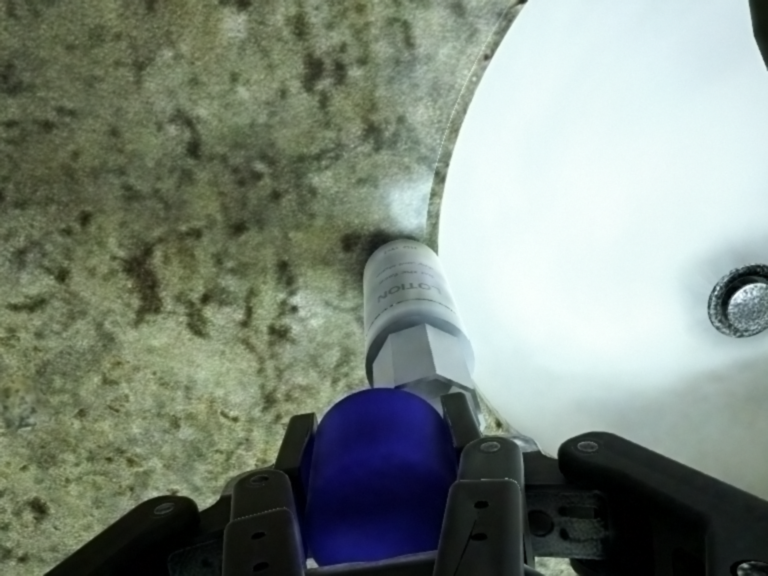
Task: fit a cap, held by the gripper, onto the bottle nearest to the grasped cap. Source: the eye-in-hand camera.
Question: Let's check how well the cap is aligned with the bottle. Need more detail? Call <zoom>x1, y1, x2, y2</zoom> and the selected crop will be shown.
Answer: <zoom>260, 236, 600, 576</zoom>
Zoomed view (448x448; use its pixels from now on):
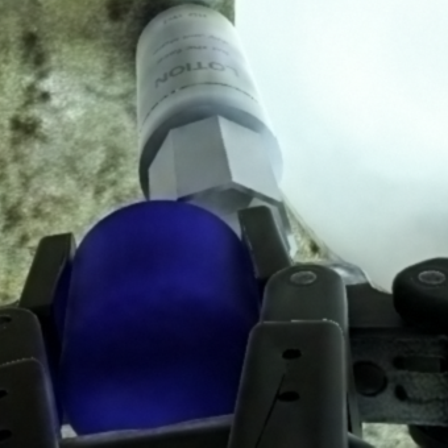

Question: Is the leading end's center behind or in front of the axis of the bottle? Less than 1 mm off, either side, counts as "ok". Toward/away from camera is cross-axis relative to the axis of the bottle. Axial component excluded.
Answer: ok

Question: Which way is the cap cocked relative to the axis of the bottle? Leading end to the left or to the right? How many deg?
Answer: 1° right

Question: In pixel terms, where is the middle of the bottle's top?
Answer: (225, 247)

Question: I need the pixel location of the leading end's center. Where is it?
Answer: (160, 280)

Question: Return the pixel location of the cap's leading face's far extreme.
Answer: (172, 354)

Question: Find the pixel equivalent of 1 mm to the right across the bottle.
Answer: 4.8

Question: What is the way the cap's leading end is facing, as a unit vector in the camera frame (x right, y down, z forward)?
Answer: [-0.02, -0.34, 0.94]

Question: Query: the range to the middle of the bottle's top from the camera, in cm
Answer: 18.1 cm

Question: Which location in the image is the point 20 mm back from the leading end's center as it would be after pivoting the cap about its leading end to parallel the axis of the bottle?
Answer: (165, 346)

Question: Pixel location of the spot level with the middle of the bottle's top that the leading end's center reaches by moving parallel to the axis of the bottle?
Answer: (159, 258)
